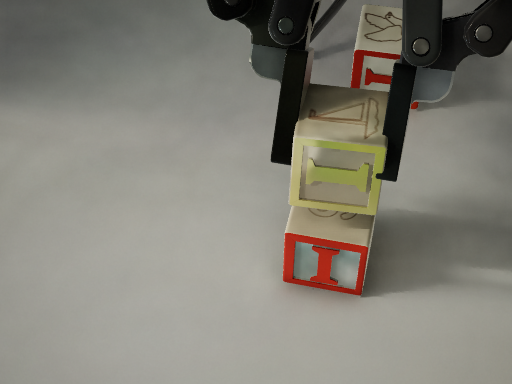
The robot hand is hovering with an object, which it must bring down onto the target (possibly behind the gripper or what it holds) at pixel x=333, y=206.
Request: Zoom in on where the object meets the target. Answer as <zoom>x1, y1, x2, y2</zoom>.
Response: <zoom>240, 70, 450, 280</zoom>
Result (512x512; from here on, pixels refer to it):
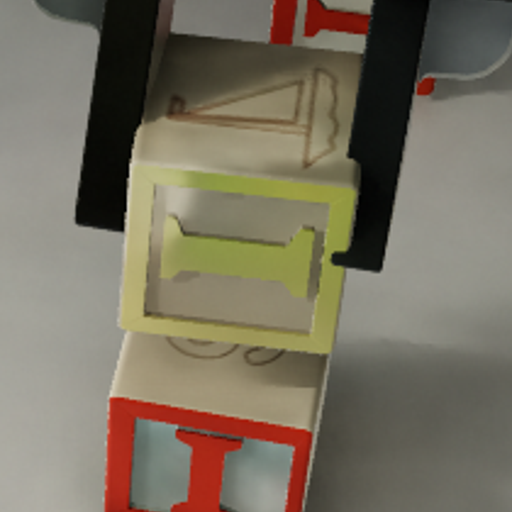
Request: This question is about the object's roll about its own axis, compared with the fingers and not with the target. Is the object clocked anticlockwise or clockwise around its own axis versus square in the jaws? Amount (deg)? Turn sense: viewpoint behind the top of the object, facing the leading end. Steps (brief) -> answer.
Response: Across its leading end, its midline runs from [129, 261] to [338, 285]
Square in the fingers, that would run from [130, 256] to [337, 290]
So it's rolled about 4° anticlockwise
Answer: 4° anticlockwise
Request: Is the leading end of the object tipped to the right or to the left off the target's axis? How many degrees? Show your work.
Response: Leading end at [233, 273]
20 mm back along its center line: [246, 160]
If it were straight, that would be at [243, 175]
The difference has a component of 1.5 px to the right
At about 7.4 px/mm, that's 1.5 / 7.4 = 0.2 mm
Its top leans asin(0.2 / 20) = 1° that way, so its leading end points to the left
Answer: 1° left
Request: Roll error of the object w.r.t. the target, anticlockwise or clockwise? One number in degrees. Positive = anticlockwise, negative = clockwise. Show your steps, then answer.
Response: Across its leading end, its midline runs from [129, 261] to [338, 285]
Matched to the target, that would run from [130, 256] to [338, 290]
So it's rolled about 4° anticlockwise
Answer: 4
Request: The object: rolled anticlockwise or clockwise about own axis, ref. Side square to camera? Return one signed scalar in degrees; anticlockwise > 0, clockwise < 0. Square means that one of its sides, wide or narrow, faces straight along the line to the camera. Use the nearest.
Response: 0
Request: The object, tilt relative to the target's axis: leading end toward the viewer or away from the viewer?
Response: toward
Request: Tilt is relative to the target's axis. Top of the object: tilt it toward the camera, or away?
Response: Toward
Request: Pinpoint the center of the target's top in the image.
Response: [228, 333]
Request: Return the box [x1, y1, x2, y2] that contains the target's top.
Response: [107, 239, 344, 433]
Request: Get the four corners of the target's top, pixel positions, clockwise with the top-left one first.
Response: [147, 239], [344, 271], [315, 433], [107, 397]
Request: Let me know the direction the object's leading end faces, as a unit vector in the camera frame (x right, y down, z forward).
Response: [-0.04, 0.76, 0.65]
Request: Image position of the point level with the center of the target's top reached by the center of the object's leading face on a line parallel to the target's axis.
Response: [227, 331]
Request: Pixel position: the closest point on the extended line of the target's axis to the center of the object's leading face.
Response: [234, 274]
